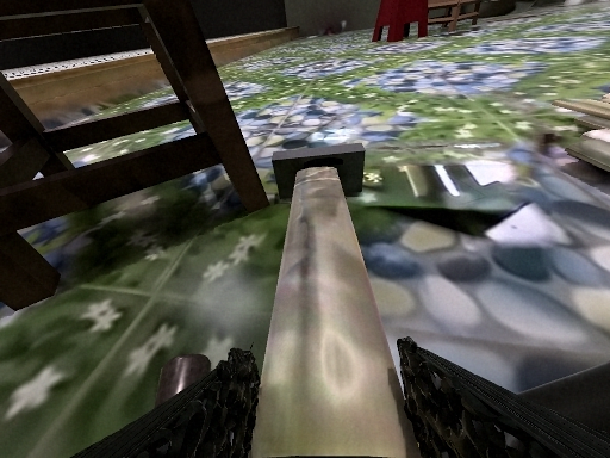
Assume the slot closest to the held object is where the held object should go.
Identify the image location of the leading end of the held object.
(316, 170)
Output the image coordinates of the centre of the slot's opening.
(323, 162)
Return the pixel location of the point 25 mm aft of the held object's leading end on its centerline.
(316, 177)
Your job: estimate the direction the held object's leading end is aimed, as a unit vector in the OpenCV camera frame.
[0.03, -0.53, 0.85]
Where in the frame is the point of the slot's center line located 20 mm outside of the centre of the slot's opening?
(323, 170)
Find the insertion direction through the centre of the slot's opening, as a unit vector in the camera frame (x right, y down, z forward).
[0.00, -0.68, 0.73]
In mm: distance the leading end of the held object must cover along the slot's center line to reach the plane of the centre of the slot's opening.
Unclear from this far: probably 0 to 24 mm. A closer look would help.
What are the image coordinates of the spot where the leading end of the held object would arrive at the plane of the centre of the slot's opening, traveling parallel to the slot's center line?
(316, 167)
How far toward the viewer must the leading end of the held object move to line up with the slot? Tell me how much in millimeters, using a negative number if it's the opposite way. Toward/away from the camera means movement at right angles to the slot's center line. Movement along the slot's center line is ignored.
+5.4
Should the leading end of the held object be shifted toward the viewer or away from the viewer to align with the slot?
toward
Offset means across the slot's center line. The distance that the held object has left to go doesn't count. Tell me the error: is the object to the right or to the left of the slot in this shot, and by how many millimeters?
To the left, 8.6 millimeters
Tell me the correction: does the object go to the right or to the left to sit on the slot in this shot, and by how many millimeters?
To the right, 8.6 millimeters
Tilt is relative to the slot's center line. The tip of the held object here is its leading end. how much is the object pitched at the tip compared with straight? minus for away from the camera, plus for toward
-11°
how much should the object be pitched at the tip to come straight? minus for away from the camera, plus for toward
+11°
